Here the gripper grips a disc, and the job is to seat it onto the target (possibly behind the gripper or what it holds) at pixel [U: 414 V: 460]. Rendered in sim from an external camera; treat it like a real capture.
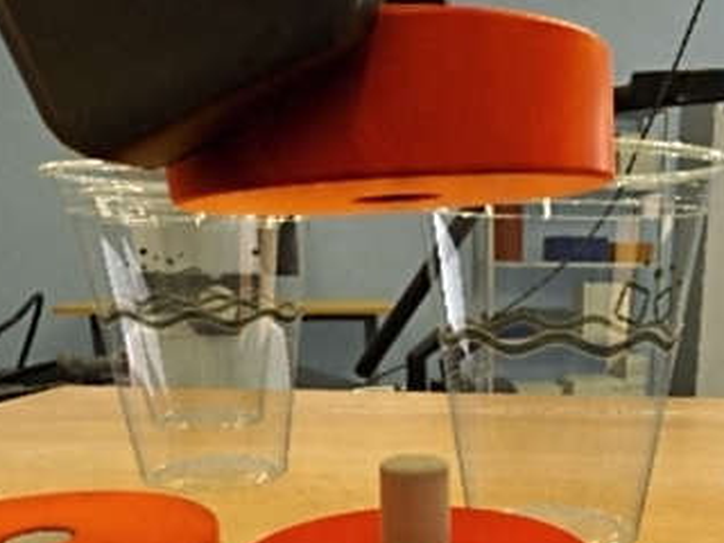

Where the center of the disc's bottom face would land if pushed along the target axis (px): (407, 467)
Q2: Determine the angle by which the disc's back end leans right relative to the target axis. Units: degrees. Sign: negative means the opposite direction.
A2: -5
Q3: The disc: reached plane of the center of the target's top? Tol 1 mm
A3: No
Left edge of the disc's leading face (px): (179, 211)
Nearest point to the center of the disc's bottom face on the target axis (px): (408, 201)
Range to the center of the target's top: 8.0 cm
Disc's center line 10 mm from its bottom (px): (388, 73)
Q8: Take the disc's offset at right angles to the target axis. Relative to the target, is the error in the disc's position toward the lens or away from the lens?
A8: Toward the lens
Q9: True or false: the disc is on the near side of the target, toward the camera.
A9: True
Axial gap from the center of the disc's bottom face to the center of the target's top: 23.9 mm
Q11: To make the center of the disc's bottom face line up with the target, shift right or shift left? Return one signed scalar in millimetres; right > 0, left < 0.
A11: 0.7
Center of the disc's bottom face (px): (401, 199)
